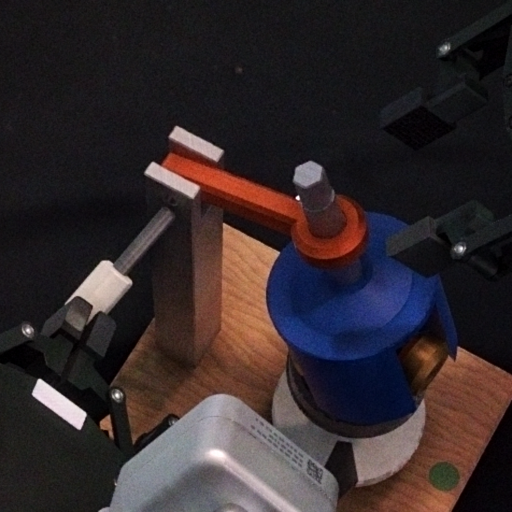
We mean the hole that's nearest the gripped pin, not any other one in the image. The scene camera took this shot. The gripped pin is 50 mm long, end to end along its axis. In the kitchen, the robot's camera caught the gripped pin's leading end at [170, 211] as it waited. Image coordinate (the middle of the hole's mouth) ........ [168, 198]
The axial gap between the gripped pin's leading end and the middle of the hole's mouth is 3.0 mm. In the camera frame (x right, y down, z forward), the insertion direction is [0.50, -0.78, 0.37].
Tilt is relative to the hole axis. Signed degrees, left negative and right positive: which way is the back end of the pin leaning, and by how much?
-7°

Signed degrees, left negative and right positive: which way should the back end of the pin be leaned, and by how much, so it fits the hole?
+7°

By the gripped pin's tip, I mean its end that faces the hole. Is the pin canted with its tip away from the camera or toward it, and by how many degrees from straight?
Tip toward the camera, 26°

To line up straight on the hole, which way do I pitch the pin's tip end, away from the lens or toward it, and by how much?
Away from the lens, 26°

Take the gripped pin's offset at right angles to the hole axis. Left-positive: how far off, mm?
-3.0 mm

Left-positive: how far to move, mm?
3.0 mm
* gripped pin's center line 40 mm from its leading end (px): [96, 296]
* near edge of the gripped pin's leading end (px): [169, 211]
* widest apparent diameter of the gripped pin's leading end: 17 px
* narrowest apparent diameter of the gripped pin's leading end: 1 px
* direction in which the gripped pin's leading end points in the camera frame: [0.66, -0.75, -0.07]
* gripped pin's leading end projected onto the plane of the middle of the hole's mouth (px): [175, 204]
